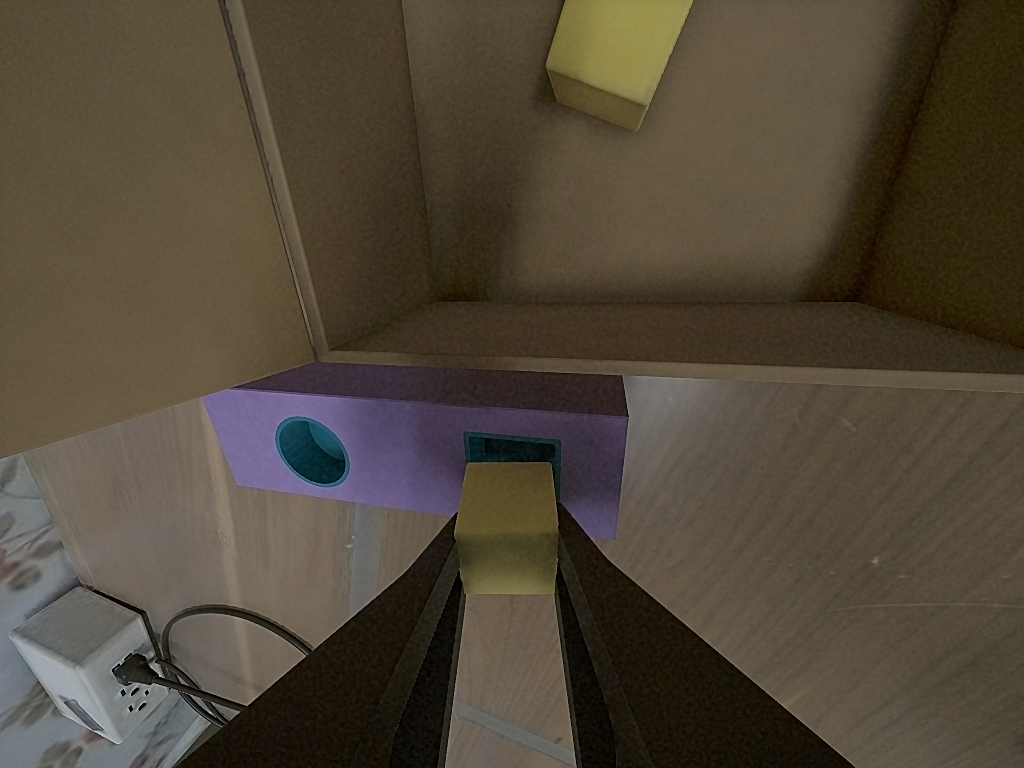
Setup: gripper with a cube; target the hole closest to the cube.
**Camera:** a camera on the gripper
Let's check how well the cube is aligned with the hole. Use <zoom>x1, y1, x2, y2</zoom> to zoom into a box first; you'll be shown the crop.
<zoom>420, 400, 620, 600</zoom>
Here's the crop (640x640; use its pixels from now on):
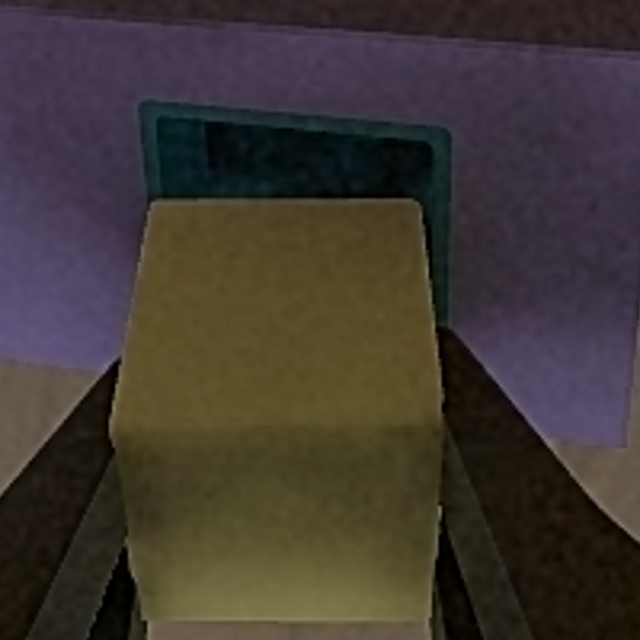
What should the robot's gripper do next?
Swing the cube's back end 13 degrees left and 3 degrees towards the camera, pivoting on its leading end. Move the cube 0.9 mm left and 2.1 mm towards the camera. Then push it straight in.
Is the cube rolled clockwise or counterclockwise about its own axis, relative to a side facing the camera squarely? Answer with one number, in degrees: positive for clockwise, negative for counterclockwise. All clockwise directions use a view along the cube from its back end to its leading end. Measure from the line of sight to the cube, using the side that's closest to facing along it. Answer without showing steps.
-2
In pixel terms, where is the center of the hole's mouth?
[295, 245]
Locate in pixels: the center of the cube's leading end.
[287, 293]
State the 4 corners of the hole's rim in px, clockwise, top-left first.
[154, 115], [434, 141], [429, 369], [175, 334]
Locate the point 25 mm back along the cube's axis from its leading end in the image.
[280, 526]
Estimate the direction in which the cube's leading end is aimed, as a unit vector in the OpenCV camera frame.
[0.02, -0.49, 0.87]
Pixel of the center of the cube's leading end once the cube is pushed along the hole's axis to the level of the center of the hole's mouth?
[297, 263]
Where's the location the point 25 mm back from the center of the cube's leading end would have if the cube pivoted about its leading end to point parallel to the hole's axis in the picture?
[217, 498]
